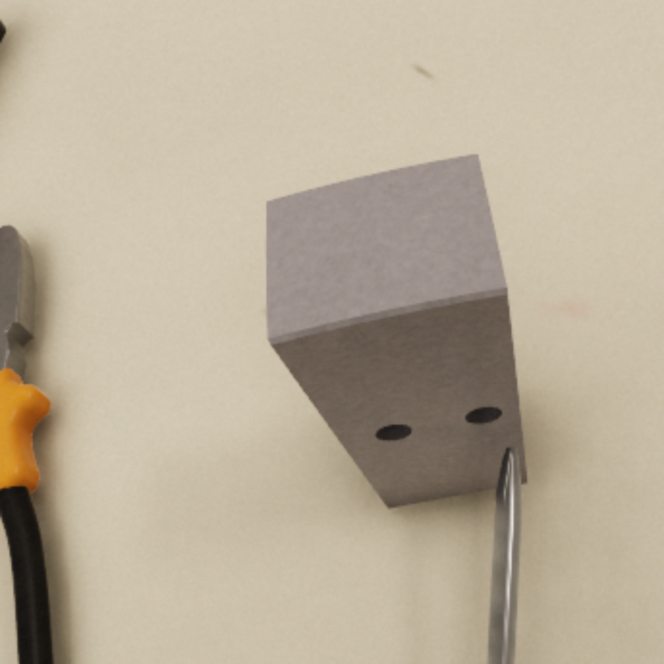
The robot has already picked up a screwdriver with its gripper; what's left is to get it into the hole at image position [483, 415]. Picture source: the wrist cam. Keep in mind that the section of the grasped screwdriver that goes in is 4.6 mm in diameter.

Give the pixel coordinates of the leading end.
(511, 448)
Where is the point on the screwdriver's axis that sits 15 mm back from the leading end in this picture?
(507, 535)
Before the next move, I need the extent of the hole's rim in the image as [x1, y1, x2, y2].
[465, 406, 502, 423]
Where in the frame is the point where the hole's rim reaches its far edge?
(485, 423)
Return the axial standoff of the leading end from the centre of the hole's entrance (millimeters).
2.5
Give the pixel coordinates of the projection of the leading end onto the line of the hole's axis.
(486, 429)
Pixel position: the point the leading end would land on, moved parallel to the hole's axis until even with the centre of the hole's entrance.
(508, 435)
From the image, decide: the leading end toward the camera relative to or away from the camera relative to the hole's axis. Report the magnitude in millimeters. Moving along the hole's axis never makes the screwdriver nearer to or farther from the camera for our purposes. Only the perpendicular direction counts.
9.4 mm away
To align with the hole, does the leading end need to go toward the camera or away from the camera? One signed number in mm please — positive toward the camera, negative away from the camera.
9.4
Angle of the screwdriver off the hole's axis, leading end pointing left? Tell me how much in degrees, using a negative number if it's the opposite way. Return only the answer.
-12
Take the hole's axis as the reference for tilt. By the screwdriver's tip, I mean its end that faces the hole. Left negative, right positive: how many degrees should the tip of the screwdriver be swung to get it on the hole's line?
-12°
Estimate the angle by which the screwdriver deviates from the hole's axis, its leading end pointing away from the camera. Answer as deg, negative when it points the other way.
-5
